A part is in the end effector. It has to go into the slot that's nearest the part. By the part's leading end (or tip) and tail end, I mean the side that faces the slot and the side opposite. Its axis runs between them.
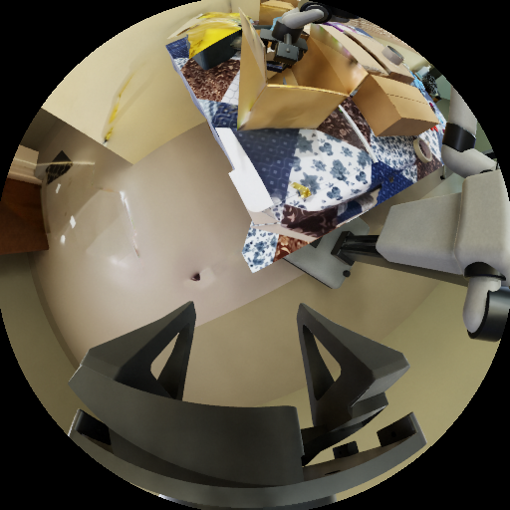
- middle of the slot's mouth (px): [270, 62]
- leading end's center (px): [271, 66]
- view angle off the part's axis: 18°
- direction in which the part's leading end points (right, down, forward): [0.05, -0.98, 0.20]
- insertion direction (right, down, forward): [-0.11, -0.99, -0.08]
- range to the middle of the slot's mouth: 57.3 cm
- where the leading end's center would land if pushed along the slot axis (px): [270, 62]
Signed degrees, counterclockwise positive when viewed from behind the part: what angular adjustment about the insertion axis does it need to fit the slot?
+11
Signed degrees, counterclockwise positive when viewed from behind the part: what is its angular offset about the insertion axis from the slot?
-11
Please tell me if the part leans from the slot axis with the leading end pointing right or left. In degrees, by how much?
right, 4°
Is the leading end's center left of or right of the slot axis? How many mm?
Hard to tell from this view: probably between 7.0 mm left and 5.0 mm right. I'd look again from closer, or from another side.
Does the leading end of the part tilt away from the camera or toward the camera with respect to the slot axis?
away
